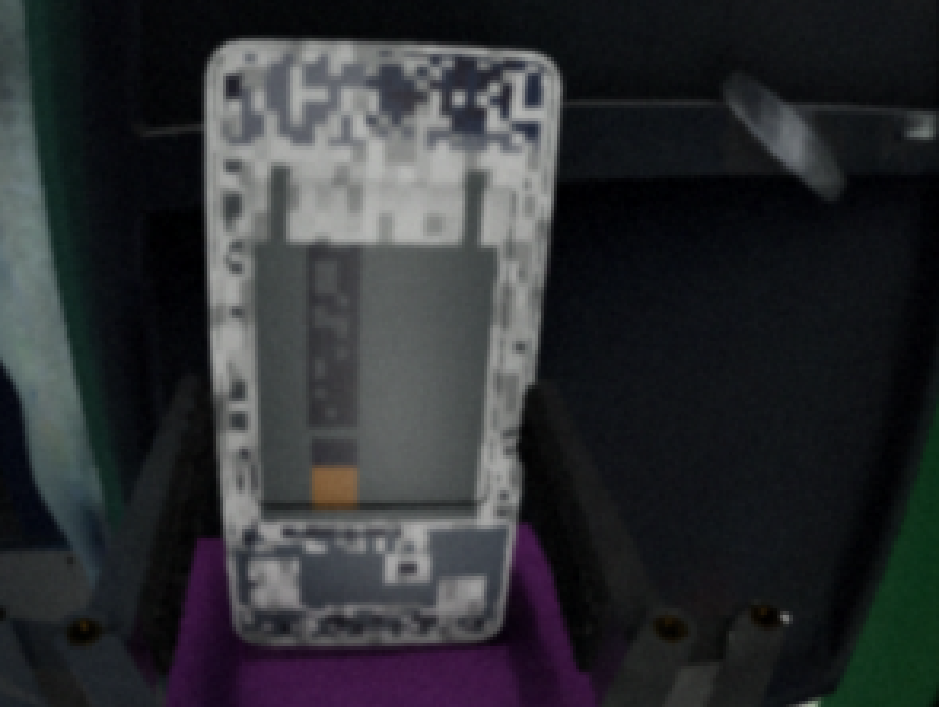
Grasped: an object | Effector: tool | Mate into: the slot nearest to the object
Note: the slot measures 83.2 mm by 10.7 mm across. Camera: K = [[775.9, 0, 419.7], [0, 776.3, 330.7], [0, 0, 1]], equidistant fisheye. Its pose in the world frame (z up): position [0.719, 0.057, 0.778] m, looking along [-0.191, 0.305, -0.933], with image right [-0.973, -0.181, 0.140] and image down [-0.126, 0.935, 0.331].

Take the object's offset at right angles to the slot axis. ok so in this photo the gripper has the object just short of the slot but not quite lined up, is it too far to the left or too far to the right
too far to the left

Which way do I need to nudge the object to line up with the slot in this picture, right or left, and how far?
Right, 2.2 mm

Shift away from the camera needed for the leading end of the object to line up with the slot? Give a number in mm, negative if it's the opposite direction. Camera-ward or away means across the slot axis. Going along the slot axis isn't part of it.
-0.2

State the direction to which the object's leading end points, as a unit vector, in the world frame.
[-0.14, 0.99, -0.02]

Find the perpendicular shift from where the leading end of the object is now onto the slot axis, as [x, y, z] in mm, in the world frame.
[-2.2, -0.3, 0.4]

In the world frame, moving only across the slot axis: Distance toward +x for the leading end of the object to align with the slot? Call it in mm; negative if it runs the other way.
-2.2

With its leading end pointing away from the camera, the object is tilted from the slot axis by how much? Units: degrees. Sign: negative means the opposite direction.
1

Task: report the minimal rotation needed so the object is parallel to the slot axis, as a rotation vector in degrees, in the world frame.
[1, 0, 1]

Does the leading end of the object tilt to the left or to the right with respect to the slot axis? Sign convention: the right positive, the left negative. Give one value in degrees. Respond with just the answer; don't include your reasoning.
-1

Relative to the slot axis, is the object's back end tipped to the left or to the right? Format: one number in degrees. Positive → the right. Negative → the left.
1
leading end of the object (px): [368, 638]
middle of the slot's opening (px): [376, 644]
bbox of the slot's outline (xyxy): [237, 622, 514, 661]
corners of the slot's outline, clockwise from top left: [238, 637], [505, 622], [514, 644], [237, 661]
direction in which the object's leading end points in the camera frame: [-0.05, 0.94, 0.34]
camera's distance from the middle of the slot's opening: 24.0 cm
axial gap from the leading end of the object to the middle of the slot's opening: 2.0 mm
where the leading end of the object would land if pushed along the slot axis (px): [368, 643]
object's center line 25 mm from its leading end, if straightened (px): [368, 574]
